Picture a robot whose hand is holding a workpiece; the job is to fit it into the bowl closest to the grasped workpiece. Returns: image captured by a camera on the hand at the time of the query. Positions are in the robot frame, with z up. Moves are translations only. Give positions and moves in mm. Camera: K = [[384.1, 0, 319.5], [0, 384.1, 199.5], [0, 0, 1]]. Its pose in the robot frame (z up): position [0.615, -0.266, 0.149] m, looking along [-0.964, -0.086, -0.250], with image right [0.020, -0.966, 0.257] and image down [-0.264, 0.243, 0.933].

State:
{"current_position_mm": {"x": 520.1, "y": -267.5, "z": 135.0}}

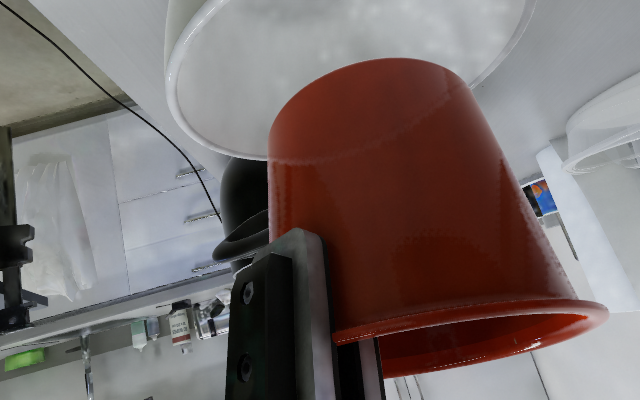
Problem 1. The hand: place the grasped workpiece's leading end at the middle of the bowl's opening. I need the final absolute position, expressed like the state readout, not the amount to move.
{"x": 528.9, "y": -264.9, "z": 116.6}
